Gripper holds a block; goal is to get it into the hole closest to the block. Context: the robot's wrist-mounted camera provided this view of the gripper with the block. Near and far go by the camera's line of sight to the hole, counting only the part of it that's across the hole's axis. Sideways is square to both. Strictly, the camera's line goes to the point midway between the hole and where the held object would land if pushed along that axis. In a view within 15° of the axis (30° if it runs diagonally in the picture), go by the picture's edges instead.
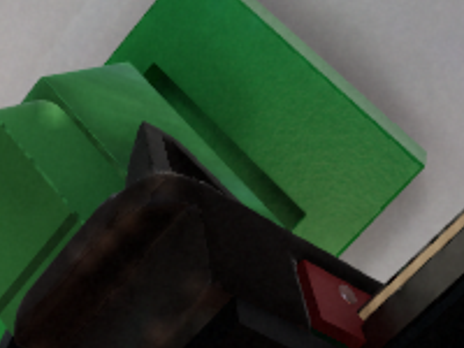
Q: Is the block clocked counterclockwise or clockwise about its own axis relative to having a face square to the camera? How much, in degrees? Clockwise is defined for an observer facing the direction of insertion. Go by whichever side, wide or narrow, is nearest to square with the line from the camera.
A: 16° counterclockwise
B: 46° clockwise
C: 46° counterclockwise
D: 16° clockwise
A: A
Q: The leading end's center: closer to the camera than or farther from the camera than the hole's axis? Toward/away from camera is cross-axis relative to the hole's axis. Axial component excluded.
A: Closer
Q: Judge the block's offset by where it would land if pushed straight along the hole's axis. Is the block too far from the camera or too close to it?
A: Too close to the camera, by 4 mm.
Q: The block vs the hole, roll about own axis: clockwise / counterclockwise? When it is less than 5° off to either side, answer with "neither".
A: neither
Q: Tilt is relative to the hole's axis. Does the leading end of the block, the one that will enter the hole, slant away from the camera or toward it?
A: toward
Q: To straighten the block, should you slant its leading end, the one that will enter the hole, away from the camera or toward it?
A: away
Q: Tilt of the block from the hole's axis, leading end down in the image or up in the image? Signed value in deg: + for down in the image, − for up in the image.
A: -1
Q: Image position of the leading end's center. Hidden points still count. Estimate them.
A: (171, 185)
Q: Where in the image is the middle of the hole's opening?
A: (192, 172)
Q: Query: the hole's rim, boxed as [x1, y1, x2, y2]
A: [92, 61, 307, 292]
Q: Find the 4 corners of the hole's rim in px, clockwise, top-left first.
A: (153, 61), (307, 214), (234, 292), (92, 136)
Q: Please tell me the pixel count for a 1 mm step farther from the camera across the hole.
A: 3.1
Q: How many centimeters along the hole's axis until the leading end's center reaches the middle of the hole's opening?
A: 2.6 cm
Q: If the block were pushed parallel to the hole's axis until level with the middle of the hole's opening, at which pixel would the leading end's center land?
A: (203, 167)
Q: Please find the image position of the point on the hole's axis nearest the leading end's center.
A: (159, 191)
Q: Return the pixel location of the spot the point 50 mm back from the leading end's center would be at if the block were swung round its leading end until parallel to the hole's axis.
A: (73, 240)
